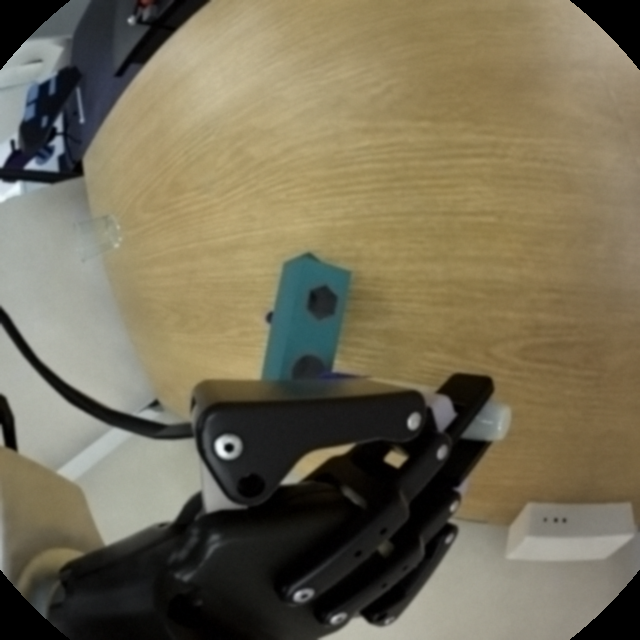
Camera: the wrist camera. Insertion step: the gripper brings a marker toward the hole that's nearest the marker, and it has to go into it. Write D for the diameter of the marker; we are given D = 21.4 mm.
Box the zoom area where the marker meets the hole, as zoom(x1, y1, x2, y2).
zoom(280, 330, 380, 430)
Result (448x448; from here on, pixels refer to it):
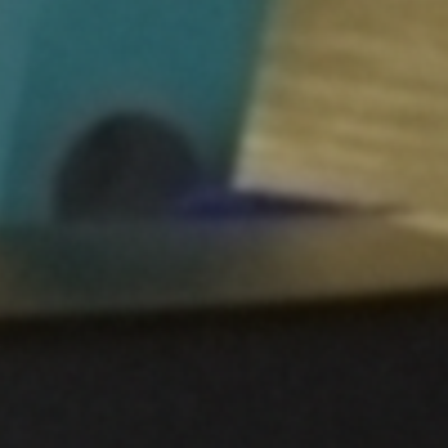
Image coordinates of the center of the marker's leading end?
[200, 235]
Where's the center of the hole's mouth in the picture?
[128, 190]
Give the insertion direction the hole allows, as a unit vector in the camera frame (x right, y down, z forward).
[-0.43, -0.08, 0.90]
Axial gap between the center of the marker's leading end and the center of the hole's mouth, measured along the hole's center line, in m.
0.0017 m
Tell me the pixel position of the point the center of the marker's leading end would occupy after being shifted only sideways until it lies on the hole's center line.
[132, 192]
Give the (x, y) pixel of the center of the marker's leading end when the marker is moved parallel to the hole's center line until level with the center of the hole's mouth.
[195, 232]
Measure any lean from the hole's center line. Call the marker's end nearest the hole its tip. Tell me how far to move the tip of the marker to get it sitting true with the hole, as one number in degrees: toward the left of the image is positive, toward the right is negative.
-7°
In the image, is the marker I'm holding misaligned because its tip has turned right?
No
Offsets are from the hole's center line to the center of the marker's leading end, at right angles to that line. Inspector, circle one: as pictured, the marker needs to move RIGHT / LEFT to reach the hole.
Left
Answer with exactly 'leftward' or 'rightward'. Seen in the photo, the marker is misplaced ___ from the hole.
rightward
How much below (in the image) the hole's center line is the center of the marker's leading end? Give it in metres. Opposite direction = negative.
+0.0086
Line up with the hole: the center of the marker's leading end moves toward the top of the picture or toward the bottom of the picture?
Up
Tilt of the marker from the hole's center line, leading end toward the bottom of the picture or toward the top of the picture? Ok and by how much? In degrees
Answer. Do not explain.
6 deg down
